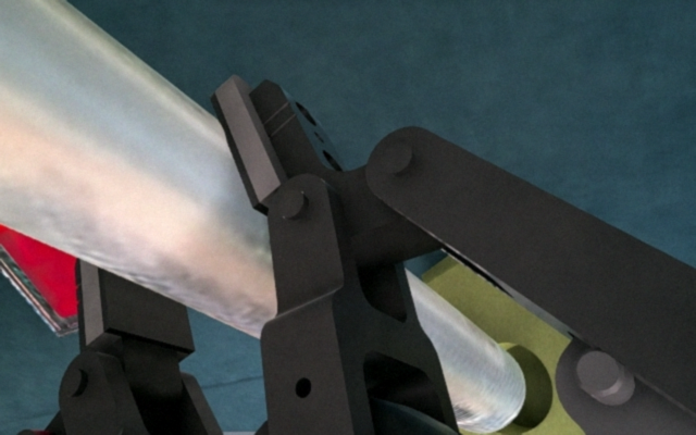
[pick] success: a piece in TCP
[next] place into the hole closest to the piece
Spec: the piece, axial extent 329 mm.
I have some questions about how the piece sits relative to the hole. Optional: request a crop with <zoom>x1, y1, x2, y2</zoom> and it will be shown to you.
<zoom>400, 255, 580, 435</zoom>
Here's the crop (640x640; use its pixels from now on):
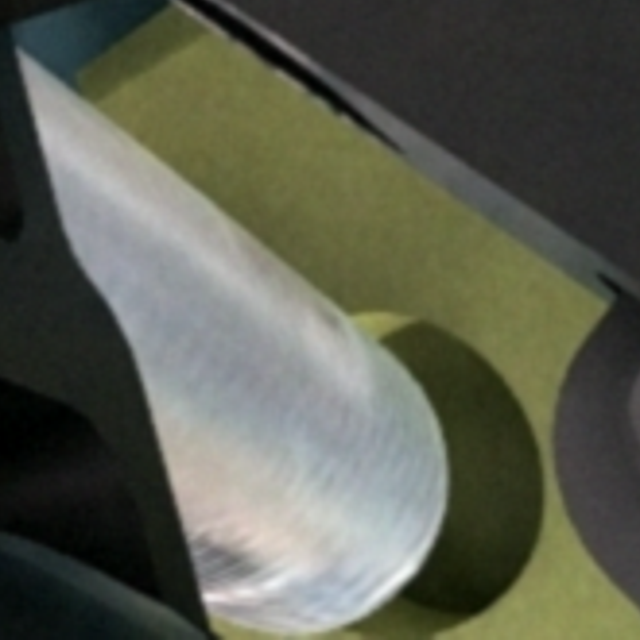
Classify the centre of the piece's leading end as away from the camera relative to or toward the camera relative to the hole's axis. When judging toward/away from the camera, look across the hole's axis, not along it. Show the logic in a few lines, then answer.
Leading end at (301, 479), hole at (381, 474)
Gap along the axis ≈ 13.5 mm
Pushed straight in, it lands at (346, 473)
Its miss has a component of 34.4 px away from the camera
Scale that way ≈ 8.04 px/mm
Offset = 34.4 / 8.04 = 4.3 mm
Final answer: Away
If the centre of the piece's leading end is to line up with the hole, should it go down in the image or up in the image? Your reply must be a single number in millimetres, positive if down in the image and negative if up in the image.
+0.6
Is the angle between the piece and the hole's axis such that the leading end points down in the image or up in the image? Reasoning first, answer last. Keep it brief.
Leading end at (301, 479)
20 mm back along its center line: (227, 434)
If it were straight, that would be at (228, 488)
The difference has a component of 53.7 px up in the image
At about 9.8 px/mm, that's 53.7 / 9.8 = 5.5 mm
Its tail end leans asin(5.5 / 20) = 16° that way, so its leading end points down in the image
Final answer: Down
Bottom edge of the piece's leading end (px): (316, 637)
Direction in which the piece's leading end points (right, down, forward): [0.57, 0.45, 0.69]
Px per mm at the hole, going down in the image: 8.9
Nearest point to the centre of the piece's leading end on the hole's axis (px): (338, 480)
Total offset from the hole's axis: 4.3 mm
